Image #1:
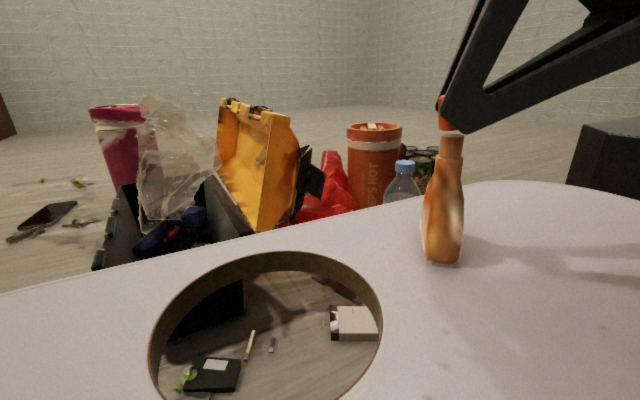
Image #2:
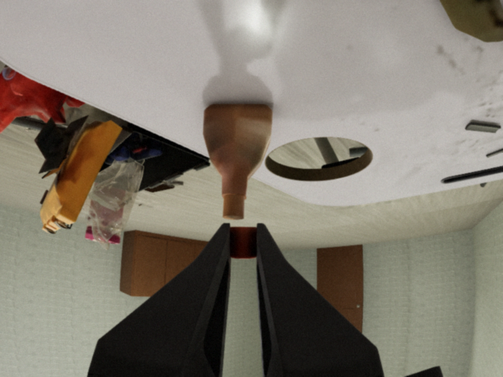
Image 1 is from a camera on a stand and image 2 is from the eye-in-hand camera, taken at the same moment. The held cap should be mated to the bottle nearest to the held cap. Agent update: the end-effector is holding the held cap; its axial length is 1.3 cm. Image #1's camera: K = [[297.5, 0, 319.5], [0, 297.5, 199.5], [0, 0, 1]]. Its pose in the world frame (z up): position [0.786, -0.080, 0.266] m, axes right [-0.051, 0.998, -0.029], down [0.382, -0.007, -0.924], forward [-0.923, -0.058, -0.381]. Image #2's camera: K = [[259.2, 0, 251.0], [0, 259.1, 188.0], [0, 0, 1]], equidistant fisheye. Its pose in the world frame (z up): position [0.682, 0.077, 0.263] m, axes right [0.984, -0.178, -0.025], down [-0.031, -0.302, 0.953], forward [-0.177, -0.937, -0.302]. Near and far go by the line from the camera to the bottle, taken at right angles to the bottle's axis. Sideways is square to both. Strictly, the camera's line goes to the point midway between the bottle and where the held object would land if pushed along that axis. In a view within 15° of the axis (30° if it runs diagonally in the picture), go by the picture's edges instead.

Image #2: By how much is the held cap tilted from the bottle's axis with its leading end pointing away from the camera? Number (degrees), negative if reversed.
-8

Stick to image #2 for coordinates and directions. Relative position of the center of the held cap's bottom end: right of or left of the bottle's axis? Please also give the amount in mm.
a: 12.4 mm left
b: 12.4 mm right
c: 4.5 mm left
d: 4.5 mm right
d

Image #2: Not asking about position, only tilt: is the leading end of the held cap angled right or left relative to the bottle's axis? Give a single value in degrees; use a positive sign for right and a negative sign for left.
-2
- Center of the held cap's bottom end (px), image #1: [454, 128]
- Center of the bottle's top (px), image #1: [452, 135]
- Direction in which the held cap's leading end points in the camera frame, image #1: [0.17, 0.91, 0.36]
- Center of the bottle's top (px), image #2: [233, 217]
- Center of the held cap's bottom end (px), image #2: [243, 226]
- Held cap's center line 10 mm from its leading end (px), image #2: [243, 249]
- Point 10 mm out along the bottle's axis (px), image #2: [232, 240]
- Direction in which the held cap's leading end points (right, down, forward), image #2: [0.00, -0.99, 0.16]
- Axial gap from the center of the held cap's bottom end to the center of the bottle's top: 3.8 mm
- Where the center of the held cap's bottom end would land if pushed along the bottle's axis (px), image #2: [243, 218]
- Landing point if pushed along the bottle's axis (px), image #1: [453, 137]
